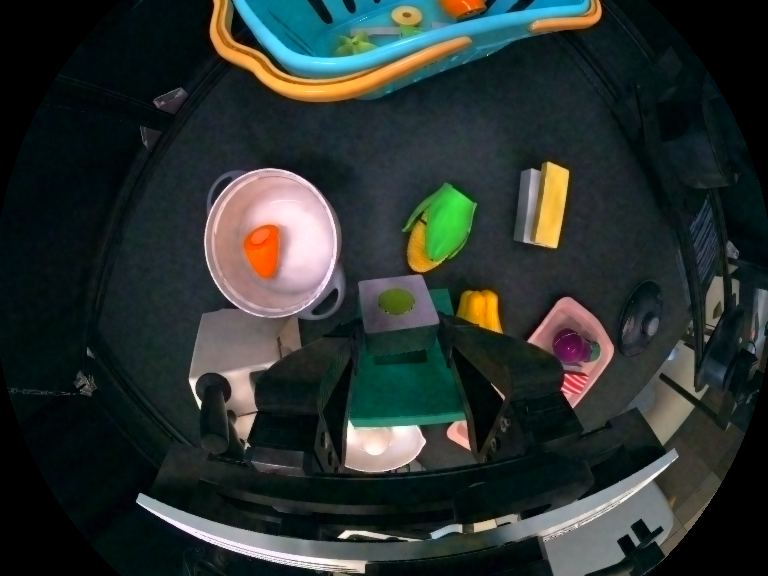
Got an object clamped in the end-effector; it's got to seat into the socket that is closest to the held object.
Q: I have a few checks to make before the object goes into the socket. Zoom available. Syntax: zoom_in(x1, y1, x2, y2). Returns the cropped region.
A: zoom_in(320, 280, 490, 450)
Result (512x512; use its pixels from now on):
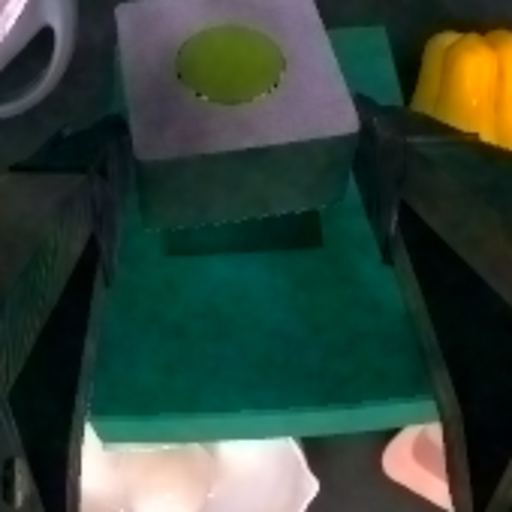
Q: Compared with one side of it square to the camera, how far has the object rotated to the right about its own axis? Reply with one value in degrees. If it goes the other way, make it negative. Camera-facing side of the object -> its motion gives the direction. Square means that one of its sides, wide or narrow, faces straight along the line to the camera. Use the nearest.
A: 11.6
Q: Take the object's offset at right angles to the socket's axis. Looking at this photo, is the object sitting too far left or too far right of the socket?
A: It's sitting too far left.
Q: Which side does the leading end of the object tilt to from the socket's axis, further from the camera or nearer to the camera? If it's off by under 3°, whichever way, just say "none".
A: none
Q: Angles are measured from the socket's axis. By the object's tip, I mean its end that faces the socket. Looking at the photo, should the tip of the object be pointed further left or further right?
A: It should be pointed further right.
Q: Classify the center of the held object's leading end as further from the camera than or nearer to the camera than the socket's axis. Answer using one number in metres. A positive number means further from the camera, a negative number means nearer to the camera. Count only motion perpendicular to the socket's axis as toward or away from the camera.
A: -0.0148
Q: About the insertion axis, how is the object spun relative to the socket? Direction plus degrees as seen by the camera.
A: CCW 8.3°
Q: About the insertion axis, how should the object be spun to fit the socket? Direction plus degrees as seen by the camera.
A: CW 8.3°
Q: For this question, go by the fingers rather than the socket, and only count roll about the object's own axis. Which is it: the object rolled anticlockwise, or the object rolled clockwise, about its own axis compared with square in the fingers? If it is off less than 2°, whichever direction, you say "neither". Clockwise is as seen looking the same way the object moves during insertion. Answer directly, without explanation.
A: anticlockwise
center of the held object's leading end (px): [228, 140]
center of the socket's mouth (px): [241, 184]
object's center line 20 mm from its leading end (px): [230, 67]
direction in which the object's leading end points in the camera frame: [0.02, 0.73, 0.69]
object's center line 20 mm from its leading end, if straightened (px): [221, 66]
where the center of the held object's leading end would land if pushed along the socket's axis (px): [236, 237]
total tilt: 4.3°
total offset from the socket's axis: 0.0149 m
